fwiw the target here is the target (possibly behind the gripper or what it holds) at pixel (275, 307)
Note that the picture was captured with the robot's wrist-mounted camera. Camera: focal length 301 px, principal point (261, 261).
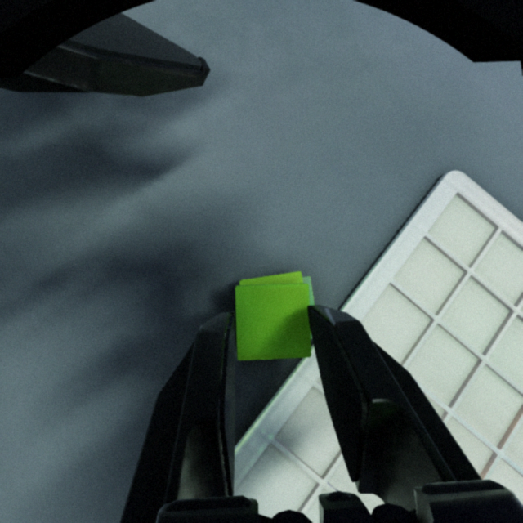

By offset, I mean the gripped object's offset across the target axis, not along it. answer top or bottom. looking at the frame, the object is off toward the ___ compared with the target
bottom
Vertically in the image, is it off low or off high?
Low
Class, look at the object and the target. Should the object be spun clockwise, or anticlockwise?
anticlockwise
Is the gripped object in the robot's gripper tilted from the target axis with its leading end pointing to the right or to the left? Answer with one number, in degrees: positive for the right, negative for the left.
3
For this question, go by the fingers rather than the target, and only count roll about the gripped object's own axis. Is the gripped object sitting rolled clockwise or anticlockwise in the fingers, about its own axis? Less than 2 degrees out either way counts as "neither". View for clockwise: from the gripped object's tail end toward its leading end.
neither
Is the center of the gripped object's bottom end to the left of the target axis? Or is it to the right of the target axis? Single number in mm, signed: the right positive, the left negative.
-3.1
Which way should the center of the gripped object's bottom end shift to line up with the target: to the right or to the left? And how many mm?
3.1 mm right
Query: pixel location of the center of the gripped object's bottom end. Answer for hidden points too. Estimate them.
(272, 320)
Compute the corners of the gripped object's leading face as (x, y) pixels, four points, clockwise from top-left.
(235, 285), (307, 282), (309, 354), (237, 358)
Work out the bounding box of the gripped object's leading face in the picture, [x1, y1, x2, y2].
[235, 282, 309, 358]
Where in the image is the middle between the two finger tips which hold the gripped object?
(272, 316)
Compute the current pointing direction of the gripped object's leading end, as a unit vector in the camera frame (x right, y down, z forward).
[-0.04, 0.03, 1.00]
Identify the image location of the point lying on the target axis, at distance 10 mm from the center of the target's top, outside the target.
(279, 308)
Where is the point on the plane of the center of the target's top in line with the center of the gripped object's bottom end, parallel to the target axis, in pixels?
(268, 317)
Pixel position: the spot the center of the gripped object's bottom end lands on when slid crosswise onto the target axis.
(280, 308)
